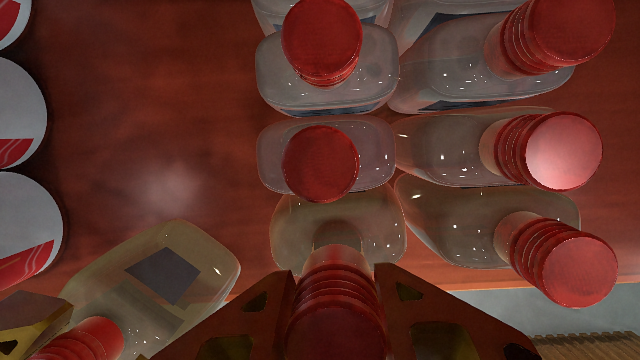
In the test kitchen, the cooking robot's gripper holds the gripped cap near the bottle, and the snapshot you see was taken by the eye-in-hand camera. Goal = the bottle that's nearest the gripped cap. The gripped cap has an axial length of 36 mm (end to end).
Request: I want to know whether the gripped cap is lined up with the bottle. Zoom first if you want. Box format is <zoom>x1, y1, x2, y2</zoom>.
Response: <zoom>250, 190, 420, 360</zoom>
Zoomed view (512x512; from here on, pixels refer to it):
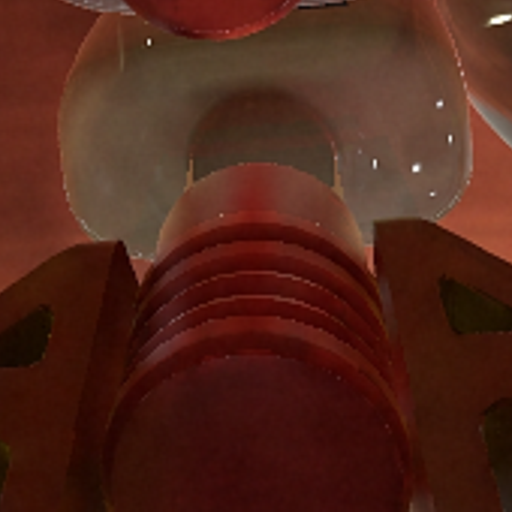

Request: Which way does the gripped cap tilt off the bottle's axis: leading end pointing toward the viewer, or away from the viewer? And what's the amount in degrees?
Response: Toward, 5 degrees

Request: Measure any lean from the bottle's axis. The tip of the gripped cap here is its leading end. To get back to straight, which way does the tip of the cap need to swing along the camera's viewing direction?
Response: Away from the camera

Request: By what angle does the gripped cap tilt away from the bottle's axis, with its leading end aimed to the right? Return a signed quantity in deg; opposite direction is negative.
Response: 0

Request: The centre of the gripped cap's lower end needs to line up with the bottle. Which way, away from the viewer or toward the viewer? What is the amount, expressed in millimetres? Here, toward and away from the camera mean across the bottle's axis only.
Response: Away, 0.2 mm

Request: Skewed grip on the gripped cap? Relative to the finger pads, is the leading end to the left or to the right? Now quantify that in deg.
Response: Left, 1 degree

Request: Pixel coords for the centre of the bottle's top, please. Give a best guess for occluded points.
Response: [262, 247]

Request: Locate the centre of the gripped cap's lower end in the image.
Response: [260, 258]

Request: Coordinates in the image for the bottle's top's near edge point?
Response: [263, 159]

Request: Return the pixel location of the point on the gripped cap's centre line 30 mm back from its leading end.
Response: [257, 432]

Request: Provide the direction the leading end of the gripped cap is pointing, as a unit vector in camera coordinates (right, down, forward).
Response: [0.05, -0.20, 0.98]

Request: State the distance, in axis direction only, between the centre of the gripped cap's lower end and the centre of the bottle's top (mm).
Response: 3.6 mm

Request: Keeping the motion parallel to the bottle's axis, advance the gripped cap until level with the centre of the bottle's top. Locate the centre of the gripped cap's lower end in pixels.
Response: [260, 245]
